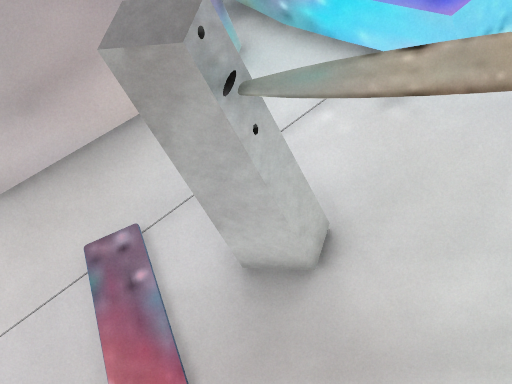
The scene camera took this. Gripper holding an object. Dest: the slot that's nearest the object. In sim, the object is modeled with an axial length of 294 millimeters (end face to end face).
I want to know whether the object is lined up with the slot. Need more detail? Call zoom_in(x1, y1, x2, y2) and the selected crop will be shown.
zoom_in(160, 0, 350, 190)
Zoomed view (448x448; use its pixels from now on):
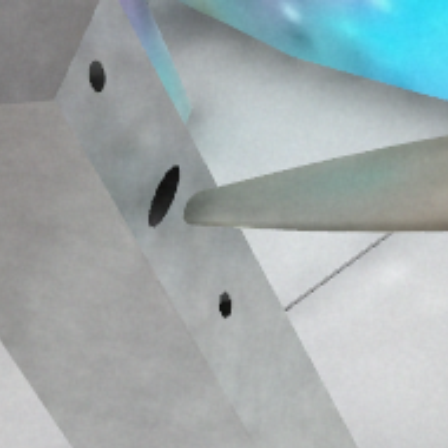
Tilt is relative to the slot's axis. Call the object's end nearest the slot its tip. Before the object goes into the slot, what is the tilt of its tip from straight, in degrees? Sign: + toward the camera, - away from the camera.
+6°
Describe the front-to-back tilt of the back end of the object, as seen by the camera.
Leaning away from the camera
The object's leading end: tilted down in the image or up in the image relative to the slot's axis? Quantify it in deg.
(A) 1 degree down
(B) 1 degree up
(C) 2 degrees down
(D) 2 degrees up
C
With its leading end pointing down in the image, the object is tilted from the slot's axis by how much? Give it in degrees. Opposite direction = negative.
2
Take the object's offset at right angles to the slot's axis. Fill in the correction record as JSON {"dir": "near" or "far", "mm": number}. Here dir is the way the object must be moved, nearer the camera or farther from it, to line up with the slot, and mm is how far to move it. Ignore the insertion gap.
{"dir": "near", "mm": 1.2}
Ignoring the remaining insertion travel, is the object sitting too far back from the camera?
Yes.
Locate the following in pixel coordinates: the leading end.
(187, 208)
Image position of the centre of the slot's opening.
(164, 196)
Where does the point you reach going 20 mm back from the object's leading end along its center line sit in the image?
(314, 196)
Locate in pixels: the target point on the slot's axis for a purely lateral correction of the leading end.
(182, 195)
